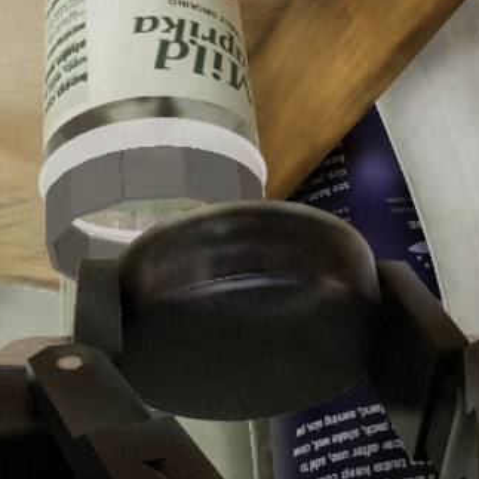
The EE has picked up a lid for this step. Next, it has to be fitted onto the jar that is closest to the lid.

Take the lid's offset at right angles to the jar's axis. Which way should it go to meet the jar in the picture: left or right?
Left
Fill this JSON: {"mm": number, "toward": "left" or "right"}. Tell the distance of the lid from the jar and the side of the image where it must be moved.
{"mm": 15.9, "toward": "left"}
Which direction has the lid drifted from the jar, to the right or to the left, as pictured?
It has drifted to the right.
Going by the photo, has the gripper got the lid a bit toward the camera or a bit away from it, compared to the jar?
A bit toward the camera, 6.1 mm.
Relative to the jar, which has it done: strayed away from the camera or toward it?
toward
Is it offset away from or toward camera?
Toward
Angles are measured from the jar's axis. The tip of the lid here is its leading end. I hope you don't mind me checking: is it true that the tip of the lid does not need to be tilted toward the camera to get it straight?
No
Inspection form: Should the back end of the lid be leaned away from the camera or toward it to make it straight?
The back end should be leaned 11° away from the camera.
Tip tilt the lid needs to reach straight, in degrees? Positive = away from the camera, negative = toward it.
-11°
